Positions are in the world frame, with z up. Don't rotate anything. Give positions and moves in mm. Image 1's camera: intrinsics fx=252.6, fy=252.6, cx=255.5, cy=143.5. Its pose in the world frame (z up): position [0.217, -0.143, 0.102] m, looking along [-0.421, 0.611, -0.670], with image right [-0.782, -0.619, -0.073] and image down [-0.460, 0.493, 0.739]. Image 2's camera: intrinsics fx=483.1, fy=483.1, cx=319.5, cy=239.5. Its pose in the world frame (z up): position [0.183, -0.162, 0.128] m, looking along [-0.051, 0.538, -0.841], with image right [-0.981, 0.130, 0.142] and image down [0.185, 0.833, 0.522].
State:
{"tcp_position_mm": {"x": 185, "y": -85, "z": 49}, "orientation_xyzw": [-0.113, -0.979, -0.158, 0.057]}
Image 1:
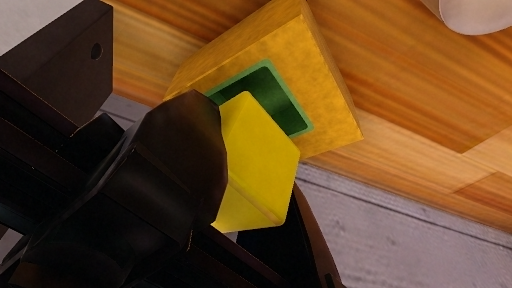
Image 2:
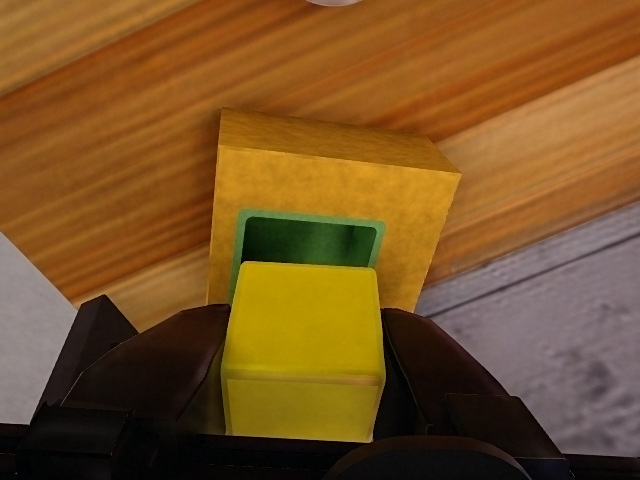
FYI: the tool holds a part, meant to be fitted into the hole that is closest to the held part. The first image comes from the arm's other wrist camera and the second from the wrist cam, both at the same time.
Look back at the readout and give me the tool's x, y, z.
{"x": 185, "y": -85, "z": 49}

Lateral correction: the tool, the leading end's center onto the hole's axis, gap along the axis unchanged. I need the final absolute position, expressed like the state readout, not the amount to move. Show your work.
Now at {"x": 185, "y": -85, "z": 49}
Move by {"x": -1, "y": -2, "z": 0}
x: 185 - 1 = 184
y: -85 - 2 = -87
z: 49 + 0 = 49
Answer: {"x": 184, "y": -87, "z": 49}
